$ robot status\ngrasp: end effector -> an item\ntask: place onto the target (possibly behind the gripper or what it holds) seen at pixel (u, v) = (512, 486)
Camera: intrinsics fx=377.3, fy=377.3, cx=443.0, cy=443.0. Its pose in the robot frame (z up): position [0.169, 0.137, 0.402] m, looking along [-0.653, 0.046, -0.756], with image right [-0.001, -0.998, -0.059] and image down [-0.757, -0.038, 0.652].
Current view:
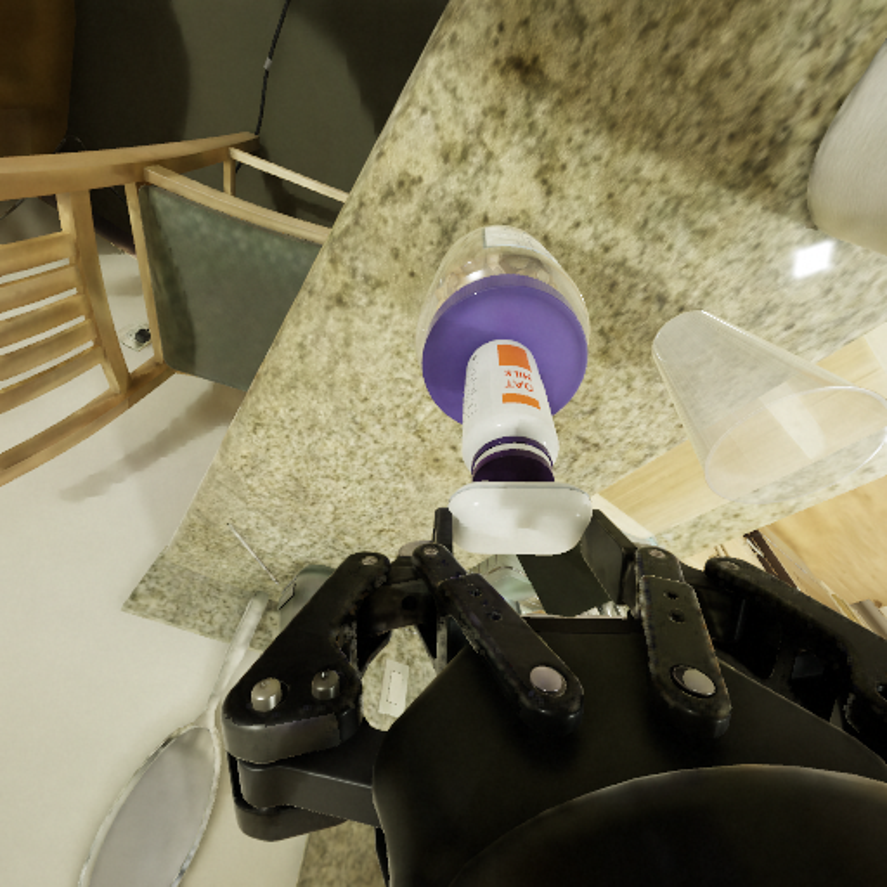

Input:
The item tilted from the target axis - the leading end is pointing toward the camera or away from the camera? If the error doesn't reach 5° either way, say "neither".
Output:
toward
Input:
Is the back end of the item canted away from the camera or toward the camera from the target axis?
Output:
away
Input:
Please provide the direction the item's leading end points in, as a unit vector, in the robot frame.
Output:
[0.15, 0.03, -0.99]
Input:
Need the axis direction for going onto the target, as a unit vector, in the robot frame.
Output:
[0.00, 0.00, -1.00]
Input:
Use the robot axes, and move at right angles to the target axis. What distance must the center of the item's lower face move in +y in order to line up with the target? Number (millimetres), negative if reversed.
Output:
0.2
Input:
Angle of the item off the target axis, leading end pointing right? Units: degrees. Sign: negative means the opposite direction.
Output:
0
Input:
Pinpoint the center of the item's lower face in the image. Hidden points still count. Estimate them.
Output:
(514,501)
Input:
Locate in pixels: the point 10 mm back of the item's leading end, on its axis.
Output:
(516,521)
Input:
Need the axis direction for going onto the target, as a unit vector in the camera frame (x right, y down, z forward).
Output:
[0.06, -0.65, 0.76]
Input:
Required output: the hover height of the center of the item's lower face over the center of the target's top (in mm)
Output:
9.6 mm
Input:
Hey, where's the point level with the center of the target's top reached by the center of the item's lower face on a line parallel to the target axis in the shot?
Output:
(513,486)
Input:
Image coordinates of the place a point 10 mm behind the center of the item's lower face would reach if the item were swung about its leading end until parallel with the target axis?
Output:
(516,519)
